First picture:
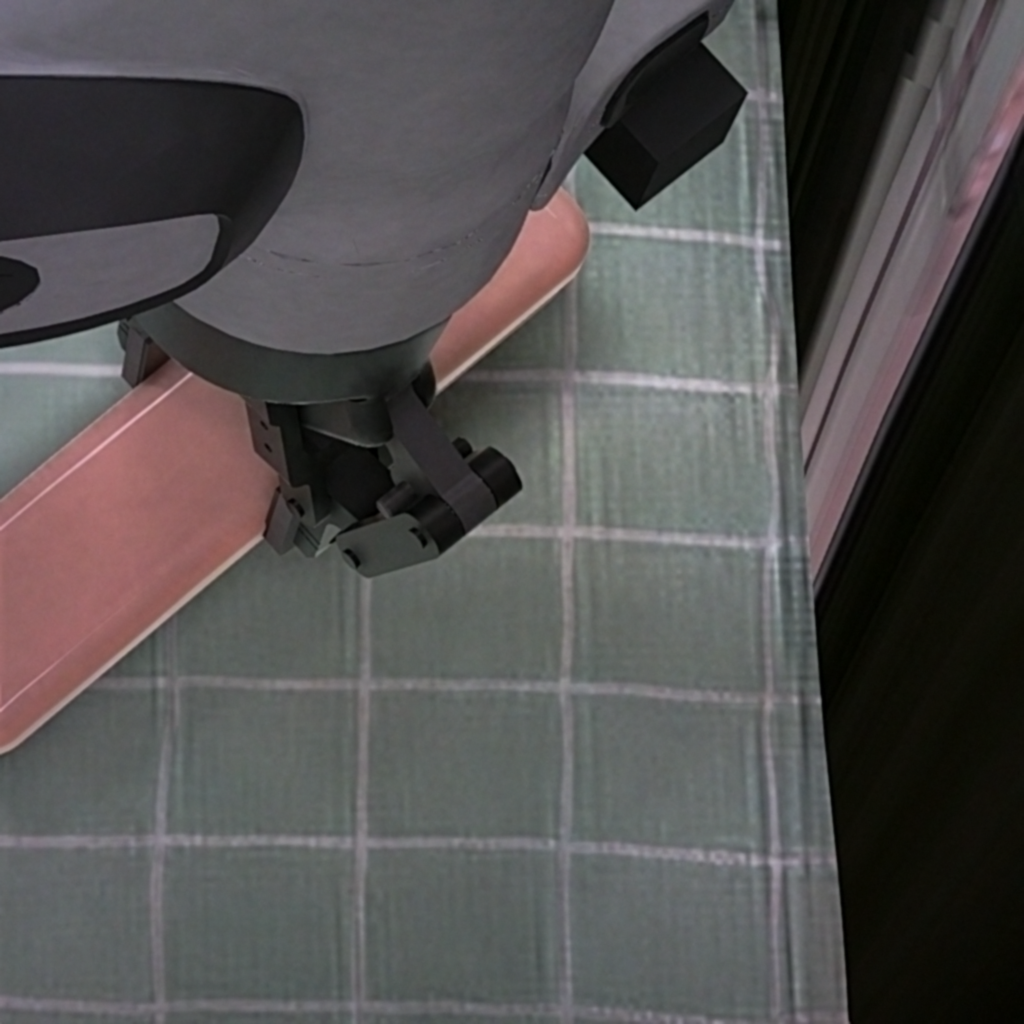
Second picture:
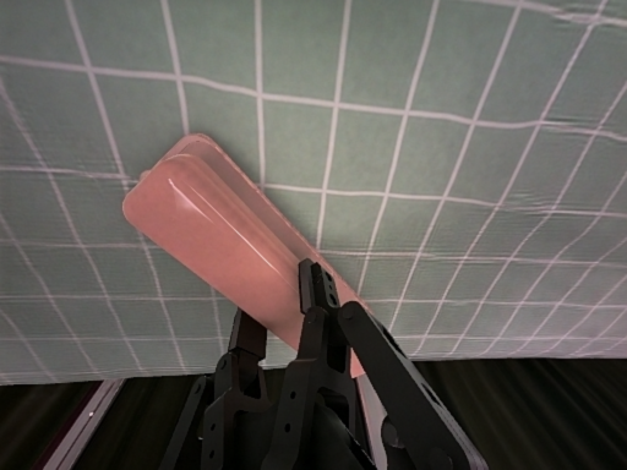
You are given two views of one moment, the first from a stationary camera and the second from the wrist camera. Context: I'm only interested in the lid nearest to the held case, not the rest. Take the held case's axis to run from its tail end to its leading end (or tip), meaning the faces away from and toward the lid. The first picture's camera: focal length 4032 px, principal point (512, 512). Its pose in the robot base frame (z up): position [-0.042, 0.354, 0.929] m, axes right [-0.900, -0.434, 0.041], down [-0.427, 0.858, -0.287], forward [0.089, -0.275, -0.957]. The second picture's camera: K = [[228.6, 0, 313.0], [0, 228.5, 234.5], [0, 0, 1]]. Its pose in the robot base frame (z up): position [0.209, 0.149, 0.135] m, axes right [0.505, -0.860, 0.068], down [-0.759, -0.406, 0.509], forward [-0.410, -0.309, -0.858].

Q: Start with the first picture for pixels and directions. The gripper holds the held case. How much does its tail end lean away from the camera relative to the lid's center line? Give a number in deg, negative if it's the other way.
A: -4
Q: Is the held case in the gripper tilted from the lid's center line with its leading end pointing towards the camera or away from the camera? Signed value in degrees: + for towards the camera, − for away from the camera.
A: -4
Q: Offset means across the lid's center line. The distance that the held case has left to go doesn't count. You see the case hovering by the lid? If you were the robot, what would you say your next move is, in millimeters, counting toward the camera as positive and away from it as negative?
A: -1 mm
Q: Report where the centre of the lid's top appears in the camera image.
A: (215, 455)
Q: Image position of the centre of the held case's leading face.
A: (236, 441)
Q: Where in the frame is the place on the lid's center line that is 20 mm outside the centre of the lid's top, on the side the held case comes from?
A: (212, 429)
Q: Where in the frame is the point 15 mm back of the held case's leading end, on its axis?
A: (234, 425)
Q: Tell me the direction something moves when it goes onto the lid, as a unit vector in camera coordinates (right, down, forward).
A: [-0.04, 0.29, 0.96]
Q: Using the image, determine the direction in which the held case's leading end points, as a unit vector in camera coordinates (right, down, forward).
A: [-0.04, 0.22, 0.97]
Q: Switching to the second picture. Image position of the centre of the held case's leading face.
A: (283, 285)
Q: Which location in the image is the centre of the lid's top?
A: (284, 266)
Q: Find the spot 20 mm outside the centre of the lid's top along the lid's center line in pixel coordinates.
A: (283, 286)
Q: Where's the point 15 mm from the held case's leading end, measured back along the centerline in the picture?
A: (280, 301)
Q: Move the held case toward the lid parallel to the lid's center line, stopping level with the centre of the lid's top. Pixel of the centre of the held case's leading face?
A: (284, 272)
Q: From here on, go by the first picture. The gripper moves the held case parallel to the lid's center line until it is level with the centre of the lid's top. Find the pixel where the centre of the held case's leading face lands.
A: (238, 457)
